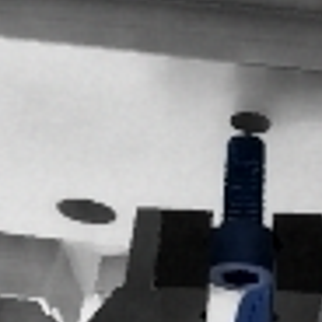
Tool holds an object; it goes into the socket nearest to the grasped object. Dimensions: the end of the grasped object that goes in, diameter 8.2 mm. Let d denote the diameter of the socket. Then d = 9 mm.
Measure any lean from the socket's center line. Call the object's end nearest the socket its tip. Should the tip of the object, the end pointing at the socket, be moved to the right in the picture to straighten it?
Yes
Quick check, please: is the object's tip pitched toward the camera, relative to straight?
No
